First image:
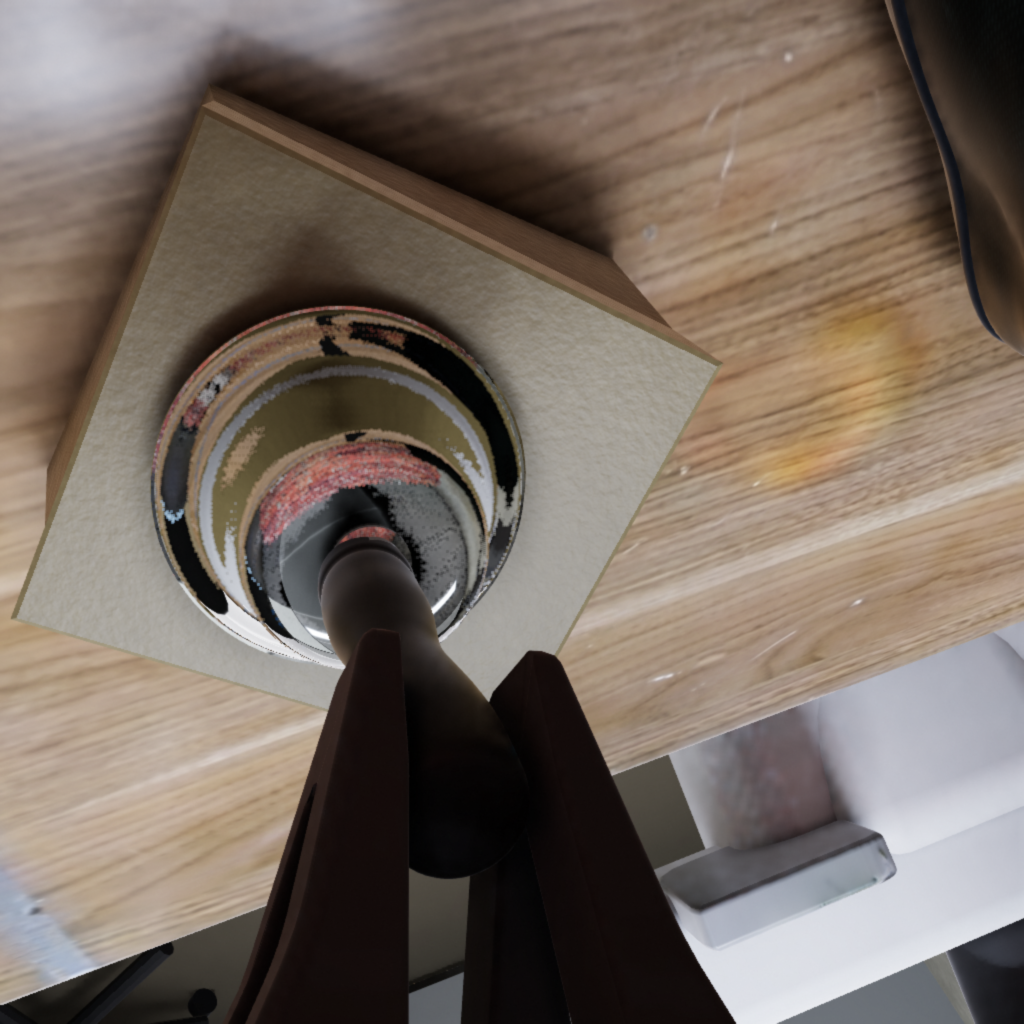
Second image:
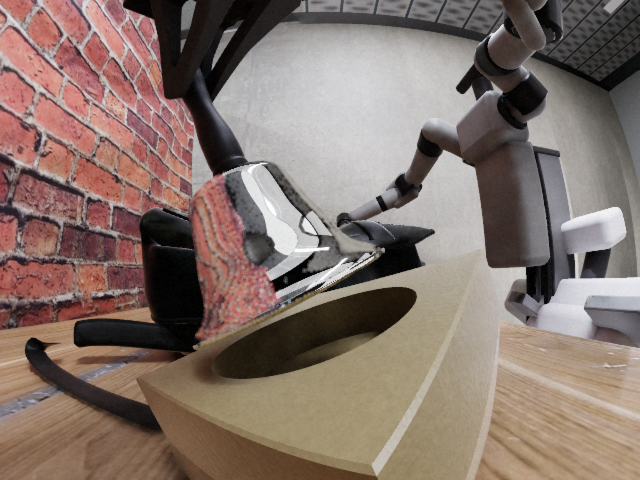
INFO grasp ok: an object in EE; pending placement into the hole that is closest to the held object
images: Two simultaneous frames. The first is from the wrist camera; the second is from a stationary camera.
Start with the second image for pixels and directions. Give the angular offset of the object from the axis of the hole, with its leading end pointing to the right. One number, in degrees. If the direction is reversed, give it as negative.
7
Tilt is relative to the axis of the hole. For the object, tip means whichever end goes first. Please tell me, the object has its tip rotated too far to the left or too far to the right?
Too far to the right.
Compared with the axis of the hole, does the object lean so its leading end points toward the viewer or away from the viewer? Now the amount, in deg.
5° toward
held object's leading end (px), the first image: (345, 491)
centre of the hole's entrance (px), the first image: (351, 488)
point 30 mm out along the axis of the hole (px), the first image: (360, 546)
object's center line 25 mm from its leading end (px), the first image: (356, 523)
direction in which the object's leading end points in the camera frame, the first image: [-0.23, -0.26, 0.94]
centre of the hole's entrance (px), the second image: (312, 326)
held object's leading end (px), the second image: (291, 302)
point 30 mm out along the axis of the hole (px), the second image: (283, 249)
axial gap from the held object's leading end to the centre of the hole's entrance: 10.8 mm
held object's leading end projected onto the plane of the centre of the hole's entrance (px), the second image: (301, 330)
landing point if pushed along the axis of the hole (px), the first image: (342, 472)
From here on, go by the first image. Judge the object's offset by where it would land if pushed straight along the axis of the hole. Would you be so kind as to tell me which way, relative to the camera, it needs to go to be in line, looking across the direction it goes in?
Away from the camera
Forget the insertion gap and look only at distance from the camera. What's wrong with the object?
Too close to the camera.
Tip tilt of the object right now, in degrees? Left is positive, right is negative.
+3°
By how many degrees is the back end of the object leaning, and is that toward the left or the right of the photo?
3°, toward the right.
